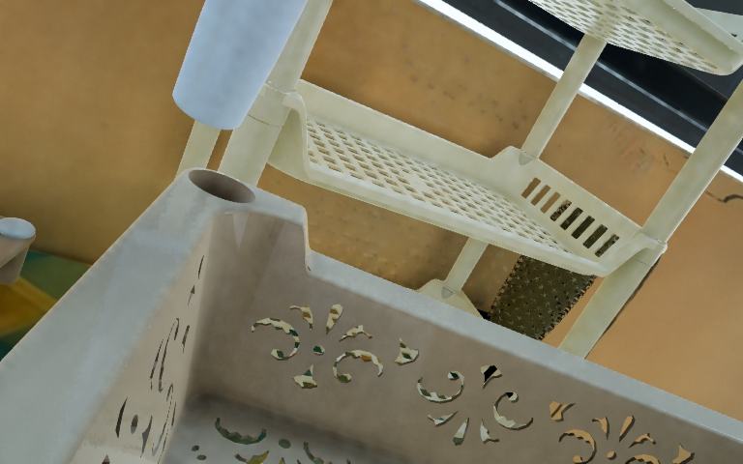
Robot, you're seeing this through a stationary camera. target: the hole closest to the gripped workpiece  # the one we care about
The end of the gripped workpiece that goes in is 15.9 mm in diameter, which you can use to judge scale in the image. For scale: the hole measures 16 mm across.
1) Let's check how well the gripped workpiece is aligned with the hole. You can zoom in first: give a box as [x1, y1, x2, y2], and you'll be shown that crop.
[20, 0, 300, 280]
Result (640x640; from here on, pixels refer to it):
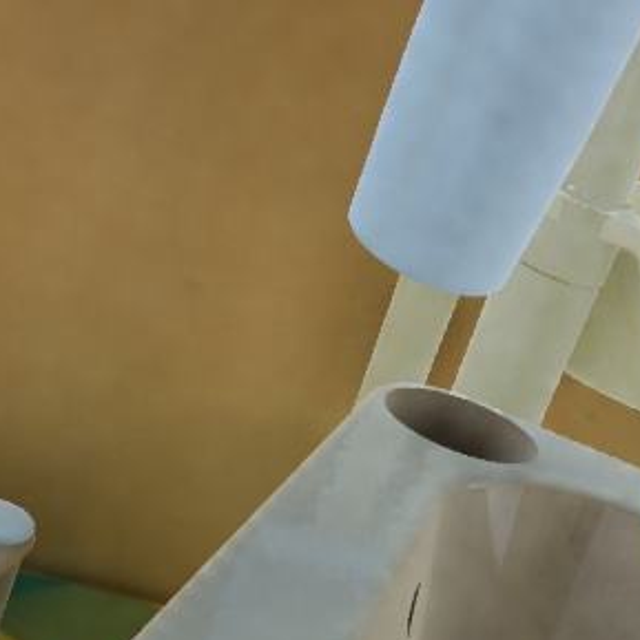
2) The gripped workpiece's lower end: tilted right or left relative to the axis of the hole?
left
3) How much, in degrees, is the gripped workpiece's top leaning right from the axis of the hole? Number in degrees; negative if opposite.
4
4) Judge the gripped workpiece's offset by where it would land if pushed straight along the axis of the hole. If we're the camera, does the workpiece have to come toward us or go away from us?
away from us
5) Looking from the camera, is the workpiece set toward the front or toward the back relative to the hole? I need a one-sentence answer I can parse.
It is set toward the front.
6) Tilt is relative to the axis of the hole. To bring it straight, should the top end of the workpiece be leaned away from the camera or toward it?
Lean it 10 degrees away from the camera.
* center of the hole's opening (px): (463, 425)
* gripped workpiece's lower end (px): (427, 250)
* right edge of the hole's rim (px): (539, 454)
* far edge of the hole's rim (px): (470, 400)
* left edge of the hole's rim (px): (384, 395)
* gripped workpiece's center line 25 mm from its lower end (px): (539, 6)
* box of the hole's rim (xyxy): [383, 387, 538, 465]
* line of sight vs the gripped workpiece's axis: 66°
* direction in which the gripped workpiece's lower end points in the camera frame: [-0.51, 0.74, 0.44]
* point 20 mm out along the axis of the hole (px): (533, 248)
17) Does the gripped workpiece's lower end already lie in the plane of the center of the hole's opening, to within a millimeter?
no
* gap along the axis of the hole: 16.8 mm
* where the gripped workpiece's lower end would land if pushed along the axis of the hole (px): (369, 407)
